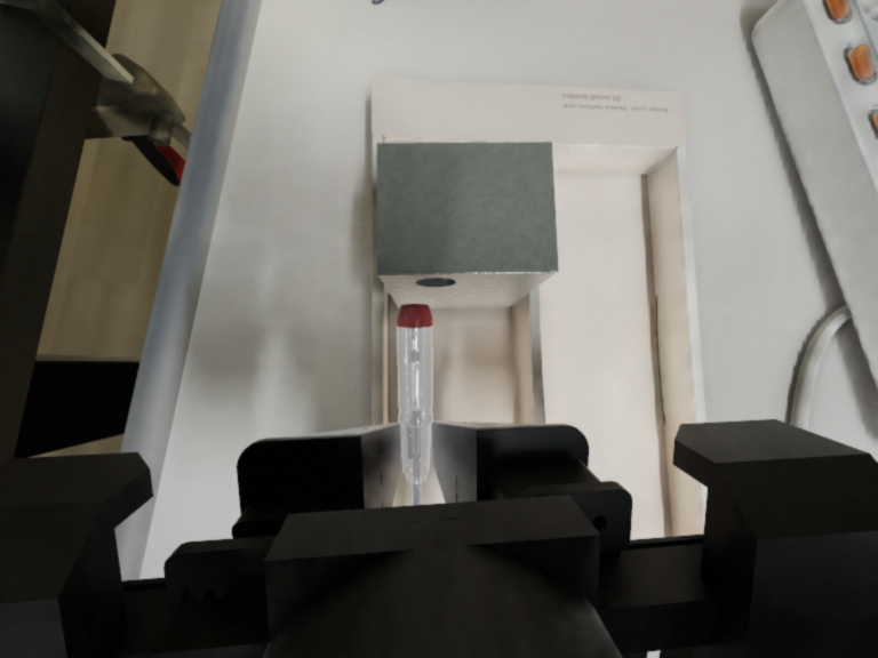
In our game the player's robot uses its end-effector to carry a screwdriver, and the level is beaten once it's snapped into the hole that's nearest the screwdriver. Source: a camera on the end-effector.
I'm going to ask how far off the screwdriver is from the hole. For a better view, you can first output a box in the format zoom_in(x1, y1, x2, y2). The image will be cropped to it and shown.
zoom_in(300, 190, 530, 420)
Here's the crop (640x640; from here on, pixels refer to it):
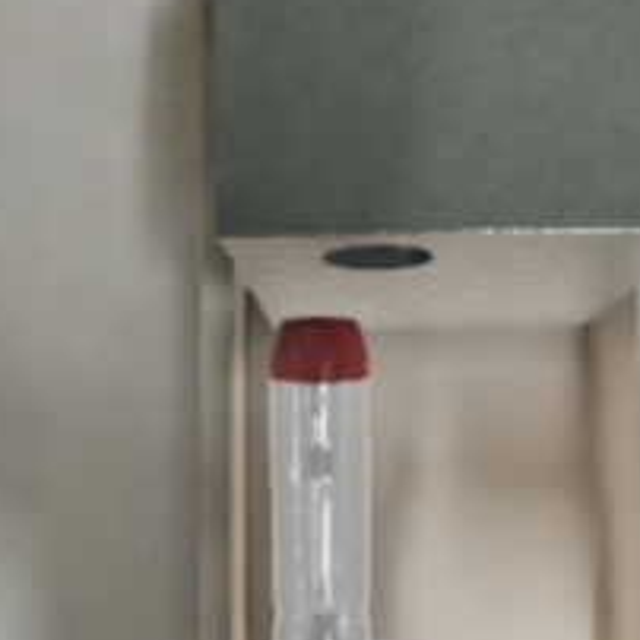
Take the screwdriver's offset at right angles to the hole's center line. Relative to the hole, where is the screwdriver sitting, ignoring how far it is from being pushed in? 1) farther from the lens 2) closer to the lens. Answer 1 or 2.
1
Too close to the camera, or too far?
Too far.
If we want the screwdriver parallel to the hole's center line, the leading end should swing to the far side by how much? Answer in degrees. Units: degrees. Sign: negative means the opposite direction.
13.5
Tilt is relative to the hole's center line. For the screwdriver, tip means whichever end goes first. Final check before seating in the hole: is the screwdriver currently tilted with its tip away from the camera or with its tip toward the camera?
It is tilted with its tip 13.5° toward the camera.
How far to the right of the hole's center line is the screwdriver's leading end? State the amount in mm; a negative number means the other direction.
-8.9
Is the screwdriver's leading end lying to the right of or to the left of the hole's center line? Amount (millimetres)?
Left, 8.9 mm
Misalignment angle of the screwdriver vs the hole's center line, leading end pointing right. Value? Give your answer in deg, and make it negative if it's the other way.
0.4
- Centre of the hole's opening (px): (377, 258)
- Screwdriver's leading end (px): (318, 319)
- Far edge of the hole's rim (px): (376, 270)
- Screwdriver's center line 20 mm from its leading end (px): (320, 450)
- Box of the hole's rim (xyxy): [322, 244, 433, 270]
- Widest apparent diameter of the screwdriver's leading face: 83 px
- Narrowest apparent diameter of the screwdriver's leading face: 6 px
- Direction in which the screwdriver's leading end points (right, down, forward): [0.00, -0.99, -0.14]
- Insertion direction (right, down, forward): [-0.02, -1.00, 0.09]
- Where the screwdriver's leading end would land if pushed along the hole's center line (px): (318, 266)
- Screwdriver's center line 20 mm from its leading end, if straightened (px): (320, 452)
